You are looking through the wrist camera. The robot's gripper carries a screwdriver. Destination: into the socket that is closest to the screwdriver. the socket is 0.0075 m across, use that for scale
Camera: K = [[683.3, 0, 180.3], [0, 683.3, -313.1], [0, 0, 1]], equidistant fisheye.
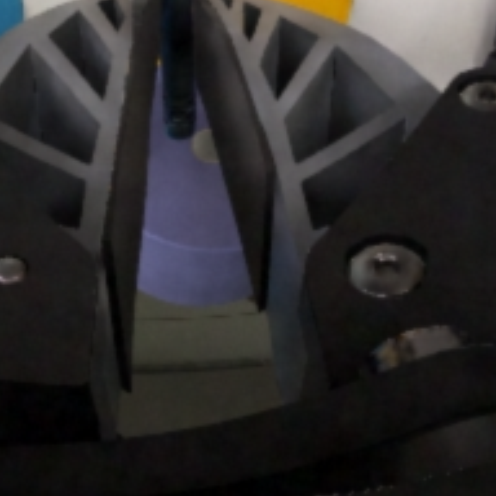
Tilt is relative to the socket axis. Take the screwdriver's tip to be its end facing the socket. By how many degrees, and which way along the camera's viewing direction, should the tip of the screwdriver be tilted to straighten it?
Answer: 10° away from the camera
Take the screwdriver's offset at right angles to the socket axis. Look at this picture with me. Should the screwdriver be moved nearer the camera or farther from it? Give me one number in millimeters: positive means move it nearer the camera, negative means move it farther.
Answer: -2.6 mm
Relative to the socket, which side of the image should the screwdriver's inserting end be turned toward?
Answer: Left
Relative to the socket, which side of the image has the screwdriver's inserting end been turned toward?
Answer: Right
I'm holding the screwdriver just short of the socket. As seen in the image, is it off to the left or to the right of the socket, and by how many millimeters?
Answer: To the left, 6.6 mm
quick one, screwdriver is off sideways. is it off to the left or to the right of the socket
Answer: to the left
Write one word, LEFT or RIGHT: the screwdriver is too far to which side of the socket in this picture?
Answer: LEFT
